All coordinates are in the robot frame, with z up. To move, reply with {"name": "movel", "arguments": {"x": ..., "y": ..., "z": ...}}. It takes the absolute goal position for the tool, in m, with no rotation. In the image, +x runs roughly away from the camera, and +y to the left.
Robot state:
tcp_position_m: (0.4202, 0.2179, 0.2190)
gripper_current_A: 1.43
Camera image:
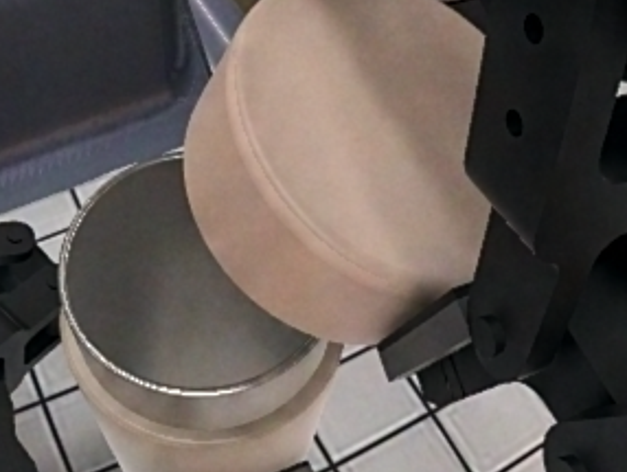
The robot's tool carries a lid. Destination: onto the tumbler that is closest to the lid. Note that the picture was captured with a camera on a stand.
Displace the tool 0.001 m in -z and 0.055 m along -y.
{"name": "movel", "arguments": {"x": 0.4202, "y": 0.1629, "z": 0.2180}}
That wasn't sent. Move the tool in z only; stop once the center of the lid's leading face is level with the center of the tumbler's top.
{"name": "movel", "arguments": {"x": 0.4202, "y": 0.2179, "z": 0.2070}}
